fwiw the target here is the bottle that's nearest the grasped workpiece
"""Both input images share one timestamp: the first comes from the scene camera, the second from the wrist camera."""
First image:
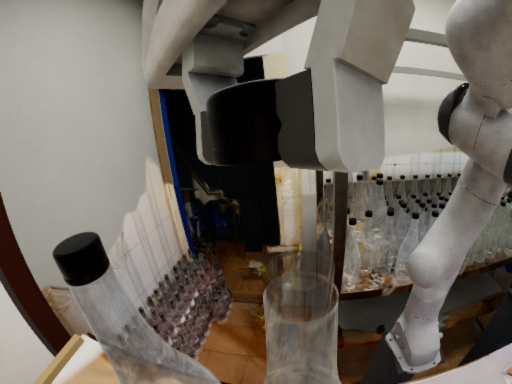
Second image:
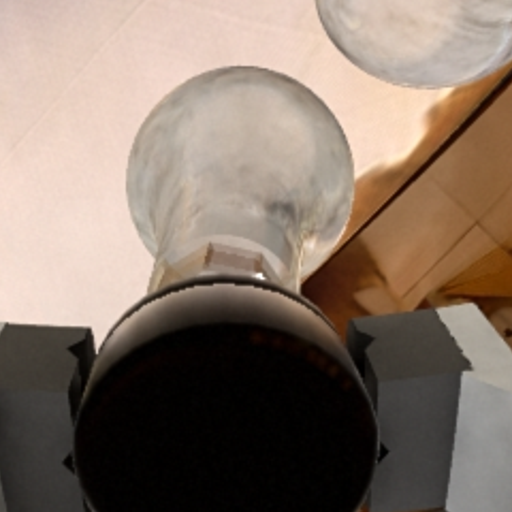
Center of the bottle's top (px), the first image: (300, 267)
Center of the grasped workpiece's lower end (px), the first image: (270, 155)
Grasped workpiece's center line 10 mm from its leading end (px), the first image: (264, 118)
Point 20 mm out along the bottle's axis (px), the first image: (298, 213)
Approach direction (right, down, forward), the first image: [0.11, 0.95, 0.31]
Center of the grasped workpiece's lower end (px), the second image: (222, 391)
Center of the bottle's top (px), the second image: (218, 330)
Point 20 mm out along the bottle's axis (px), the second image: (209, 378)
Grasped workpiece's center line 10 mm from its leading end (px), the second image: (224, 431)
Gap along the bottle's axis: 38.2 mm
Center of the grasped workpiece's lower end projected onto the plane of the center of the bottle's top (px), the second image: (235, 295)
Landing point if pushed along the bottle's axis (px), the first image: (280, 272)
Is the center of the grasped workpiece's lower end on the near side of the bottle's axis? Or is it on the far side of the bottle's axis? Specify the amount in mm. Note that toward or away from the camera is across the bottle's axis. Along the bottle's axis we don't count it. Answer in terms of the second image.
Near side, 6.7 mm
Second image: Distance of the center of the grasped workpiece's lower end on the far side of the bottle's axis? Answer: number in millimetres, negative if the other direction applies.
-6.7
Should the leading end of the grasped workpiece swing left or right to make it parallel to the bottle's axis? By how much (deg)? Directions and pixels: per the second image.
Right, 5°
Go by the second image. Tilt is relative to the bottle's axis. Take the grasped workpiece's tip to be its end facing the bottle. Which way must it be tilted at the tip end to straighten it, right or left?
right
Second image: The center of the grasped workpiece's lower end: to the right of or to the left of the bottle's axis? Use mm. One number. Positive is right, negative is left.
1.9
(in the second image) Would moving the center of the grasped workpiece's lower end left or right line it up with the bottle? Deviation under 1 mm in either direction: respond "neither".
Left
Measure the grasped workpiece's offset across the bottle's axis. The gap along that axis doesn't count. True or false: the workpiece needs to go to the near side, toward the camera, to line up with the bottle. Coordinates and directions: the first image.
False
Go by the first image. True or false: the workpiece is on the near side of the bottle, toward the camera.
True
